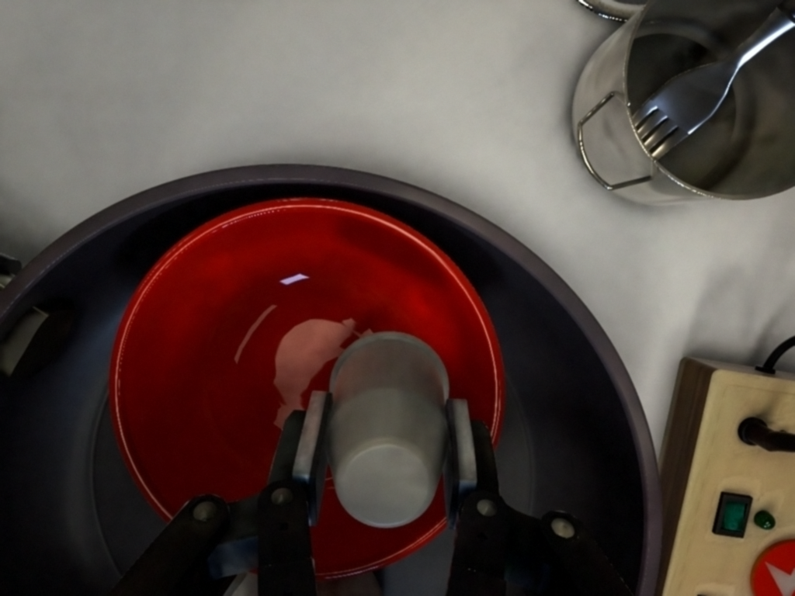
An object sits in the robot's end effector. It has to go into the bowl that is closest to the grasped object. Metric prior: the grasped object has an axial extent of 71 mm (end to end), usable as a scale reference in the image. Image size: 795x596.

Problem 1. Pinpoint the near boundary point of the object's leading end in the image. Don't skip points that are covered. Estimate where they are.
(404, 332)
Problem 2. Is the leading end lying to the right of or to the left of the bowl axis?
Right
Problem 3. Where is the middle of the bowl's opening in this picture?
(308, 397)
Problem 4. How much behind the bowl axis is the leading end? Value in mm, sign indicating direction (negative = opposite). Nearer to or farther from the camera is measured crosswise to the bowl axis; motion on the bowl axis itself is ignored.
-14.8
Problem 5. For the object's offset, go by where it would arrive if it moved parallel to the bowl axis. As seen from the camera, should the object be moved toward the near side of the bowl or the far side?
far
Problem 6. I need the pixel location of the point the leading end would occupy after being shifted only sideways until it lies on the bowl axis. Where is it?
(304, 404)
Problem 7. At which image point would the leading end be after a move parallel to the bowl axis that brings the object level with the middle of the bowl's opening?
(389, 380)
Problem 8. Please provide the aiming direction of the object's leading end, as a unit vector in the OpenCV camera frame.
[0.00, -0.22, 0.98]
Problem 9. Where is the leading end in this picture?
(389, 386)
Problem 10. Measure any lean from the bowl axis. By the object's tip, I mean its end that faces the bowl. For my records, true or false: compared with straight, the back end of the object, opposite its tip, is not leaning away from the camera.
False
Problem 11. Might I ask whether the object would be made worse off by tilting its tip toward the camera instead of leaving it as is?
Yes
